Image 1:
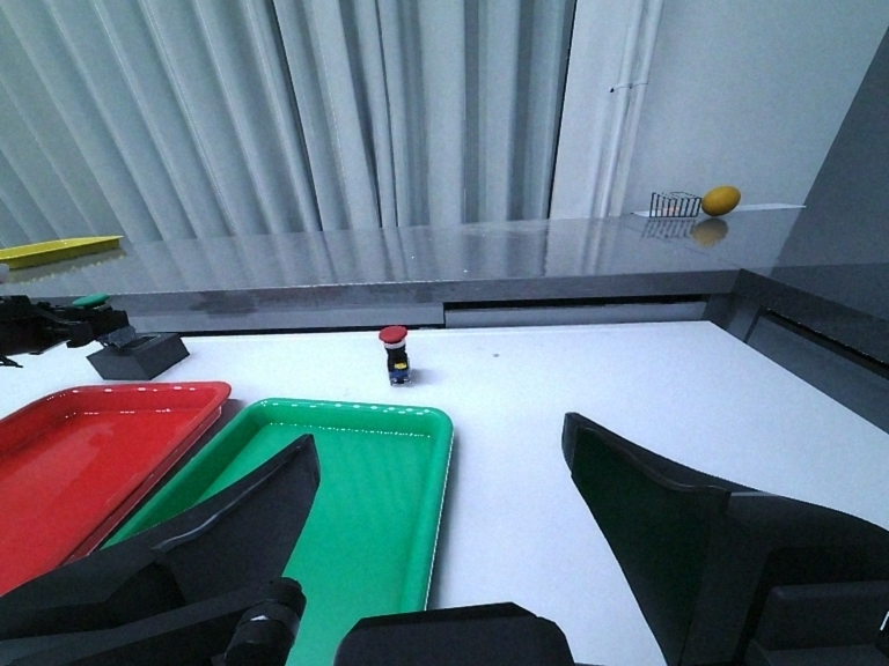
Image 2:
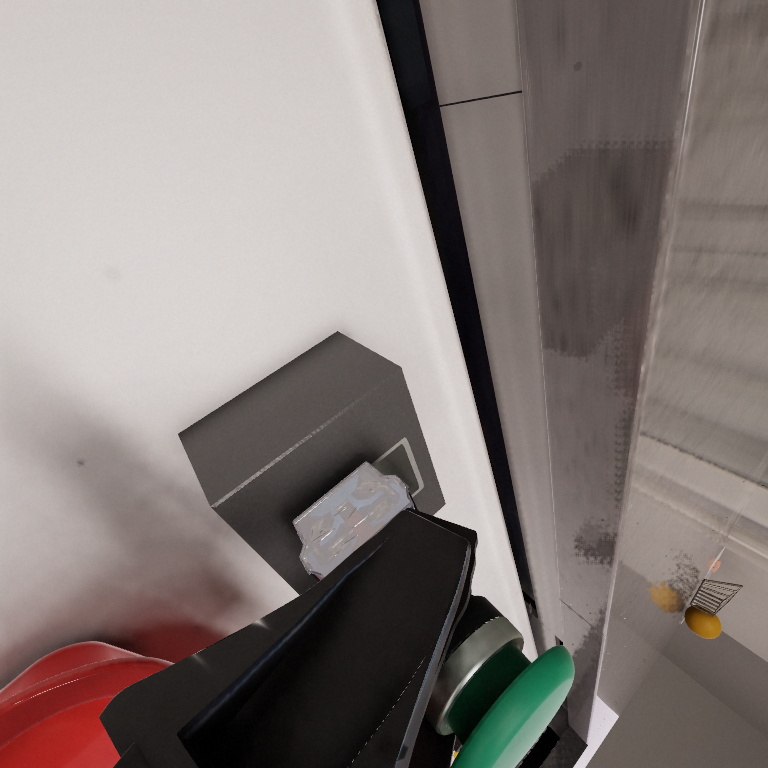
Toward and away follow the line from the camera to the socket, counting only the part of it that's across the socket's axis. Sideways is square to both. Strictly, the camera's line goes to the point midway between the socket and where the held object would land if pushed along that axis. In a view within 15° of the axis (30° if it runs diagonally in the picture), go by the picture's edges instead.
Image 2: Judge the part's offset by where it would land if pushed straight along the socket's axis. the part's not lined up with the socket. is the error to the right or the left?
to the left
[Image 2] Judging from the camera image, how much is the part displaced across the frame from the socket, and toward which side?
10.6 mm toward the left
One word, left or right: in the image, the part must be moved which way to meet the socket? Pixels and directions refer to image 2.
right
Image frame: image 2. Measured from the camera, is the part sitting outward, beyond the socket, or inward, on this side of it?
Inward
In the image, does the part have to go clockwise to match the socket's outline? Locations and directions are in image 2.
Yes.
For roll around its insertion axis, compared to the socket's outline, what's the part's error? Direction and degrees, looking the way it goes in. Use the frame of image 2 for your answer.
Counterclockwise 2°
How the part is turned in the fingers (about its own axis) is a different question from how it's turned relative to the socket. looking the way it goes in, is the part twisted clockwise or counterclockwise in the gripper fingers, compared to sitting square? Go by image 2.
counterclockwise
